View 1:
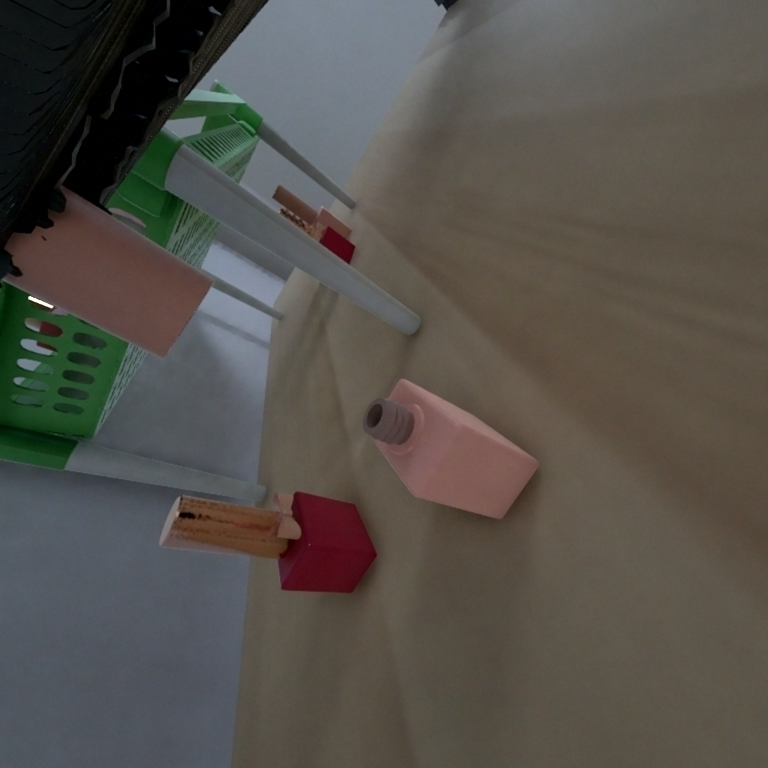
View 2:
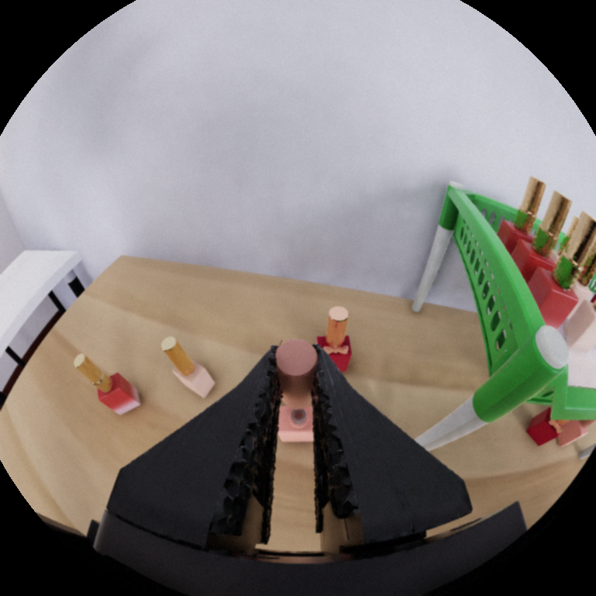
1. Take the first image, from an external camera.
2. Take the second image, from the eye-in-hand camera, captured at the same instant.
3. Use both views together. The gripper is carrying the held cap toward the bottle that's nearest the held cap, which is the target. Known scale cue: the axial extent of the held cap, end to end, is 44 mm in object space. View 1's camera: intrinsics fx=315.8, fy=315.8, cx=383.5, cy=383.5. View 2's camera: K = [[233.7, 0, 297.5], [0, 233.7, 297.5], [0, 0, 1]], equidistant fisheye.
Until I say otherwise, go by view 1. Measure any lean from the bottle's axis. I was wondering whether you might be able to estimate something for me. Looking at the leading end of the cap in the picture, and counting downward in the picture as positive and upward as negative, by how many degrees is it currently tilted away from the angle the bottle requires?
+6°
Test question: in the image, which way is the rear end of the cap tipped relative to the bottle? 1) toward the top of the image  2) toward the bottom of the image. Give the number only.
1
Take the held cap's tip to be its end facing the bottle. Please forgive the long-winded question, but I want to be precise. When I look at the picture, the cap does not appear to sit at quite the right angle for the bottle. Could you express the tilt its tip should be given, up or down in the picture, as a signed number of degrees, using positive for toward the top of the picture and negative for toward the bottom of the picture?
+6°
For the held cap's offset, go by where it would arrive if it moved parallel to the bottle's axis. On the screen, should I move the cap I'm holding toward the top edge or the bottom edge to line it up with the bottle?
bottom
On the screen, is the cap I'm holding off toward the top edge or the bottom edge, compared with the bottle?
top
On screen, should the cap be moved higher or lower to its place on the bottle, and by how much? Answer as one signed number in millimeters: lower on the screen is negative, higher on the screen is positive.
-3.3 mm
